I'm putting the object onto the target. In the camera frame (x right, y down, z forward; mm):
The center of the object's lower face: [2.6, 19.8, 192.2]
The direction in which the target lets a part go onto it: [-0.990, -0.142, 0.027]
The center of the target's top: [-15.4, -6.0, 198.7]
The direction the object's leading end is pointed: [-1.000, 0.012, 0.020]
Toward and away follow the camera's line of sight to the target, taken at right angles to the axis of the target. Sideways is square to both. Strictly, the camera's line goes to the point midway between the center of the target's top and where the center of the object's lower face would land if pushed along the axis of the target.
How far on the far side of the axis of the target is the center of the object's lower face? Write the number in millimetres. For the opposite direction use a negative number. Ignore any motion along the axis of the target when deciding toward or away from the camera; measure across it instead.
-4.9
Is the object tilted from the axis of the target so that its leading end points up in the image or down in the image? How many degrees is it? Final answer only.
down, 9°
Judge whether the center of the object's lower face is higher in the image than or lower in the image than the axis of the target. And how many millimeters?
lower, 23.1 mm
